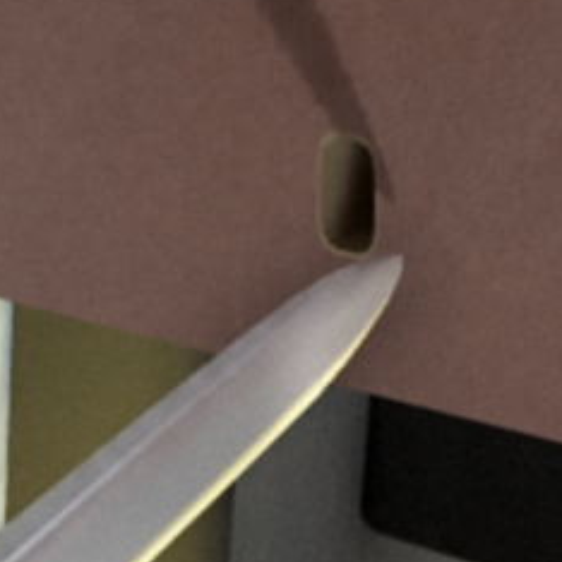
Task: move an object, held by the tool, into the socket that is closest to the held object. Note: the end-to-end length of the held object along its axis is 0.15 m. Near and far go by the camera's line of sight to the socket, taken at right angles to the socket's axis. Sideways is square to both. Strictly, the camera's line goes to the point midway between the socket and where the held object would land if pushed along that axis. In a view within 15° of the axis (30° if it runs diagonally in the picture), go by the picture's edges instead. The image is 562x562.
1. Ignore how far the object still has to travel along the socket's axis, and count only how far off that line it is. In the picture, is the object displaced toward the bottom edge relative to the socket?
Yes
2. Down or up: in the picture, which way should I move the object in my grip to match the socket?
up
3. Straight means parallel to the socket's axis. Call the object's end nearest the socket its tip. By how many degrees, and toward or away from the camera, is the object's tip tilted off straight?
7 degrees, away from the camera.
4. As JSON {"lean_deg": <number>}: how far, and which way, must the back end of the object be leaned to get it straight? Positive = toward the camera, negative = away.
{"lean_deg": -7}
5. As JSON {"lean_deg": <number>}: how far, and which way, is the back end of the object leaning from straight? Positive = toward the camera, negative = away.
{"lean_deg": 7}
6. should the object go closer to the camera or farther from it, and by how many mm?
farther from the camera, 1.8 mm
